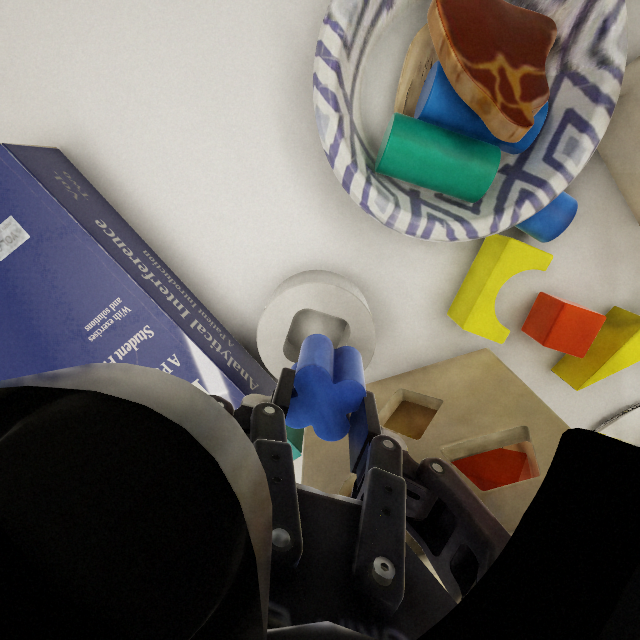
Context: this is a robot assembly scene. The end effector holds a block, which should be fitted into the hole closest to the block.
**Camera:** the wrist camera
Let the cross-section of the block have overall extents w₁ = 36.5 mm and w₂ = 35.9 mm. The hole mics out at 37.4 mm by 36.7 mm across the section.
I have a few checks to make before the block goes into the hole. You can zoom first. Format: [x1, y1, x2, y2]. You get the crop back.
[250, 290, 410, 450]
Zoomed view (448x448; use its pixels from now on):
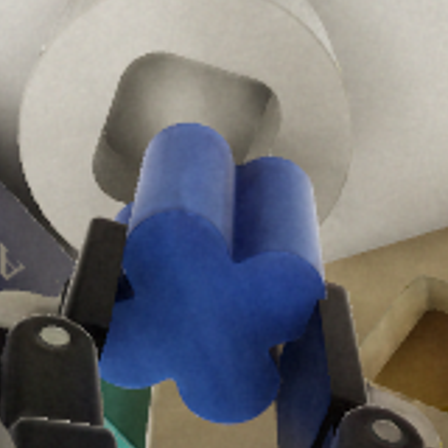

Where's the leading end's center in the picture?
(210, 216)

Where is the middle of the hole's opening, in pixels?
(186, 141)

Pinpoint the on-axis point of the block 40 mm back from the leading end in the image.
(203, 322)

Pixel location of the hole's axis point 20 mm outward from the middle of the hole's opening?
(184, 180)

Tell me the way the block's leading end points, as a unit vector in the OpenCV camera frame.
[0.04, -0.33, 0.94]

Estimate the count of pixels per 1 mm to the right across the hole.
4.5

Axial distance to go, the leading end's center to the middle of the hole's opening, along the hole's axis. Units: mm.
19.3 mm

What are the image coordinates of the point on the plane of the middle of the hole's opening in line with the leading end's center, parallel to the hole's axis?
(209, 176)

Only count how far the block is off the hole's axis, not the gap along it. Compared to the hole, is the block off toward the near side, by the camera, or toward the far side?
Toward the far side, 8.4 mm.

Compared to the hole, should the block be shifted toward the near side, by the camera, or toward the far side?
Toward the near side, 8.4 mm.

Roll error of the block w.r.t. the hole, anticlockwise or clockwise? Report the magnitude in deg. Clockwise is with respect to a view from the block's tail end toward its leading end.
clockwise, 5°

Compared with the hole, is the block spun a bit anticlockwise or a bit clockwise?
clockwise

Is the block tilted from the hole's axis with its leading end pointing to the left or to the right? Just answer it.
right

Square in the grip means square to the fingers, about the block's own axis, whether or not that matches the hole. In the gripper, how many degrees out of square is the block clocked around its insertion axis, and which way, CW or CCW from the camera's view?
7° CW
